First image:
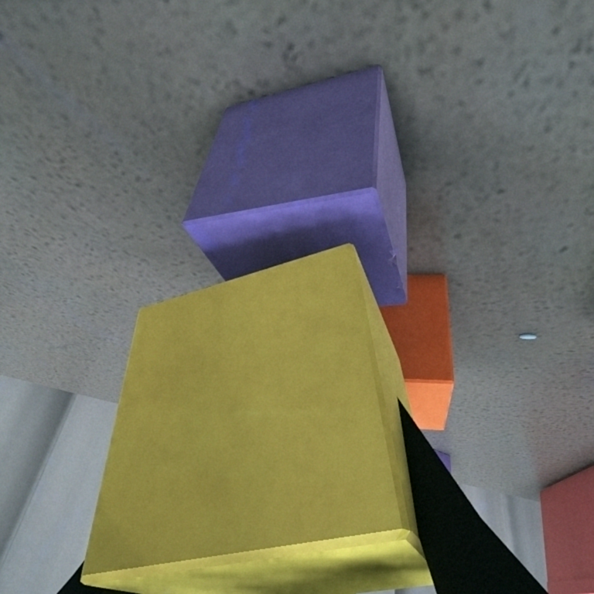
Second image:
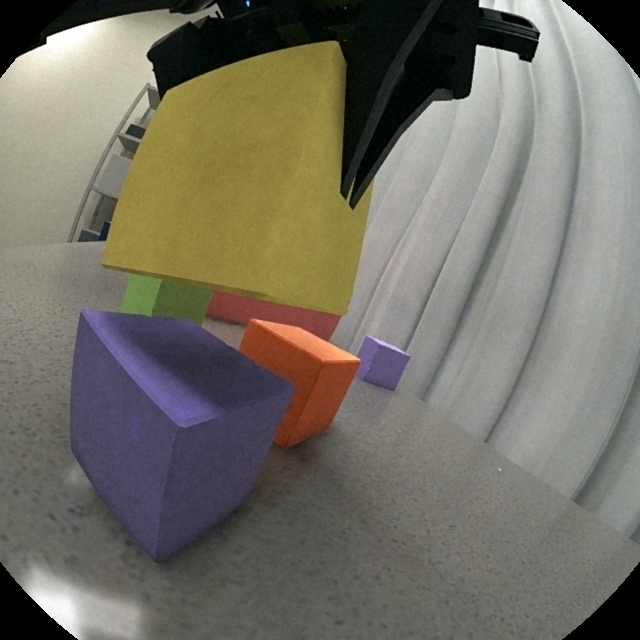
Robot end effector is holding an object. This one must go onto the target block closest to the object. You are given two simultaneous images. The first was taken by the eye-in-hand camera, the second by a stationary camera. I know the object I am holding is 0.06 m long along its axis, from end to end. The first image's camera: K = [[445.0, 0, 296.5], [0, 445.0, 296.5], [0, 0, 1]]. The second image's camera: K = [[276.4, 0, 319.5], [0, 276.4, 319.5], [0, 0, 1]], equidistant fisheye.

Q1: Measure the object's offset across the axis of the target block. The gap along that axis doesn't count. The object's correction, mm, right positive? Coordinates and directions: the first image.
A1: 2 mm
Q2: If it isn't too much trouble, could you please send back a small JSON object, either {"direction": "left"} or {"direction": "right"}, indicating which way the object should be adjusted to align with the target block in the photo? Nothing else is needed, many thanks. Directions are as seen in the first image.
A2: {"direction": "right"}
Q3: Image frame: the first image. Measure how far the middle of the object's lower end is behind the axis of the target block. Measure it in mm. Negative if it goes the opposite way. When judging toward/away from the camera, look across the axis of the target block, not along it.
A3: 6
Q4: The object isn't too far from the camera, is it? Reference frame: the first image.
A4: Yes, it is.
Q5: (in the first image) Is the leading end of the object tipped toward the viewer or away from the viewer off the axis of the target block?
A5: Away
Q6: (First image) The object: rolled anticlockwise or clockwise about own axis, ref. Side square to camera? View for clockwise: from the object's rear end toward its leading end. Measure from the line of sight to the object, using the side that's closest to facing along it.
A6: Anticlockwise
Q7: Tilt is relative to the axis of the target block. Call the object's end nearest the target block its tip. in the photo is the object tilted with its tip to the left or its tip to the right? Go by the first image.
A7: left
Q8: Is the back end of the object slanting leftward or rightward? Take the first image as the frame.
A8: It slants rightward.
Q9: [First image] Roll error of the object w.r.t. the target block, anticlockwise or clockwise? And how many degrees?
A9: Anticlockwise, 1°
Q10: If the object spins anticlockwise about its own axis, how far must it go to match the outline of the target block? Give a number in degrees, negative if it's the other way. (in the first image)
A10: -1
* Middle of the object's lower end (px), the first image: (281, 334)
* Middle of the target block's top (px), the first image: (300, 267)
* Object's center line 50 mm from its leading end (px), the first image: (290, 530)
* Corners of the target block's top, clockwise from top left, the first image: (178, 223), (376, 188), (408, 306), (251, 319)
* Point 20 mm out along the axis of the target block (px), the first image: (291, 324)
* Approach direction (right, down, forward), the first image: [0.13, -0.81, 0.56]
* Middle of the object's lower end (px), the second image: (229, 292)
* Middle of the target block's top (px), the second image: (186, 350)
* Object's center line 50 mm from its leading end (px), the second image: (271, 138)
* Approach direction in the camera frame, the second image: [-0.40, 0.91, 0.09]
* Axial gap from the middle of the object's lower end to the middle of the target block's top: 20 mm
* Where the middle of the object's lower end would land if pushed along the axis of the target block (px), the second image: (206, 356)
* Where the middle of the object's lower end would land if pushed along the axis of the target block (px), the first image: (291, 277)
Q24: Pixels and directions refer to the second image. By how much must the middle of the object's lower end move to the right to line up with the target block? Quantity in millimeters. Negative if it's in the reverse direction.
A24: -6
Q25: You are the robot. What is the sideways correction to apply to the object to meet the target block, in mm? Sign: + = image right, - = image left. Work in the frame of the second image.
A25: -6 mm
